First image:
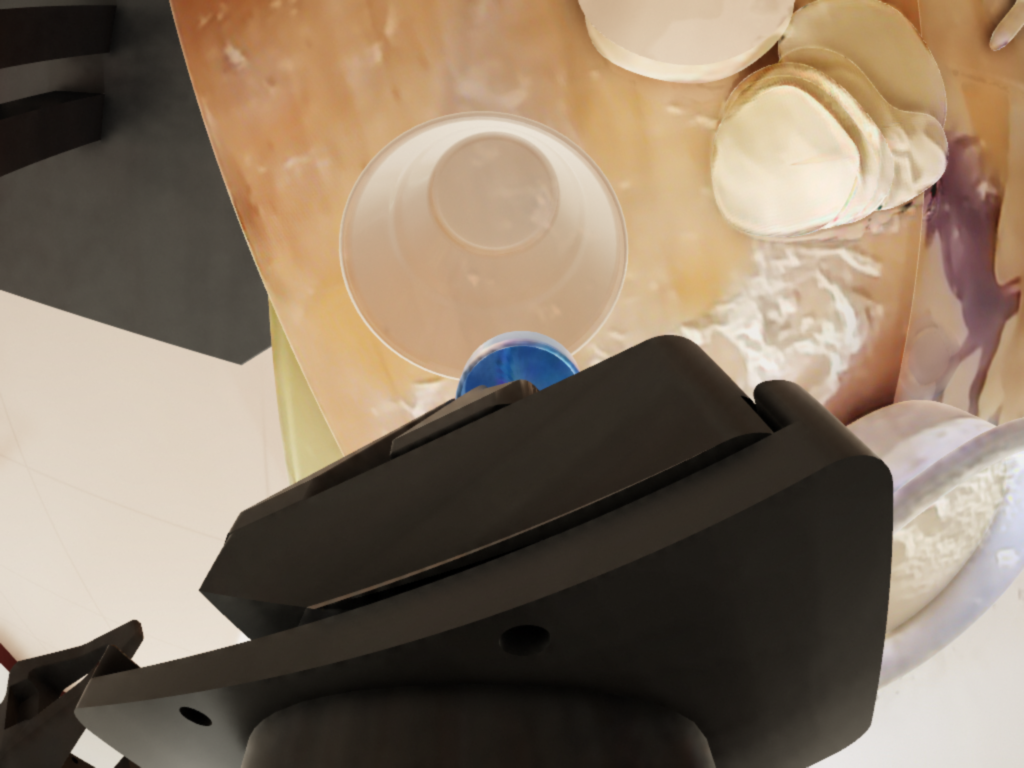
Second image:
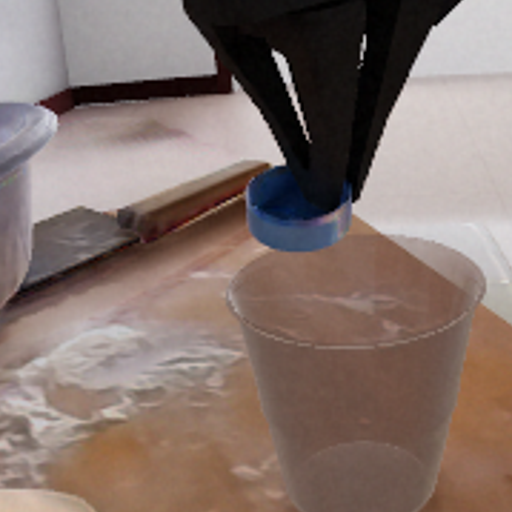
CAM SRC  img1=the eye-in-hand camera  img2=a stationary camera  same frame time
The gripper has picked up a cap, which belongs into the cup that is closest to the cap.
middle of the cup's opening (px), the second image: (355, 281)
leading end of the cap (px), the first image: (521, 390)
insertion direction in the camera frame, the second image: [0.11, 0.95, 0.29]
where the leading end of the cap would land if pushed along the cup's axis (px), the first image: (521, 377)
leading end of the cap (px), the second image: (299, 222)
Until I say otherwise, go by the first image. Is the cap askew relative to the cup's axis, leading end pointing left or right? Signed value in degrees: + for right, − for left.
1
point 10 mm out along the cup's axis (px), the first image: (478, 274)
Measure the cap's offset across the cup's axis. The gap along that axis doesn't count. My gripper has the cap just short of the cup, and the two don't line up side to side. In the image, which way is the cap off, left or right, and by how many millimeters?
Right, 13 mm
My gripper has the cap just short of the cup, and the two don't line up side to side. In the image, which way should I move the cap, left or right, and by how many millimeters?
Left, 13 mm
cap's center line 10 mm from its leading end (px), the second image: (298, 196)
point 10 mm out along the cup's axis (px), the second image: (353, 248)
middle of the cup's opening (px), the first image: (481, 259)
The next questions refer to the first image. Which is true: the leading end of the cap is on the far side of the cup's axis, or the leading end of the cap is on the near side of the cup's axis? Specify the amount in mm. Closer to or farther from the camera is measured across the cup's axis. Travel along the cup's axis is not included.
34 mm to the far side
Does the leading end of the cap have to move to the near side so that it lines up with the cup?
yes
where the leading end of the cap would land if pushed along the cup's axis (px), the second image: (301, 242)
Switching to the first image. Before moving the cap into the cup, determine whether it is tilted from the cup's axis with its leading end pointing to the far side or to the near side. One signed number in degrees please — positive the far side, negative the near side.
16
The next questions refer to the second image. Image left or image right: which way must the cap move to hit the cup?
Image right
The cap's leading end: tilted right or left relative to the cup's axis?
left
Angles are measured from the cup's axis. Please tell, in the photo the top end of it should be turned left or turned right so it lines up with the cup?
left
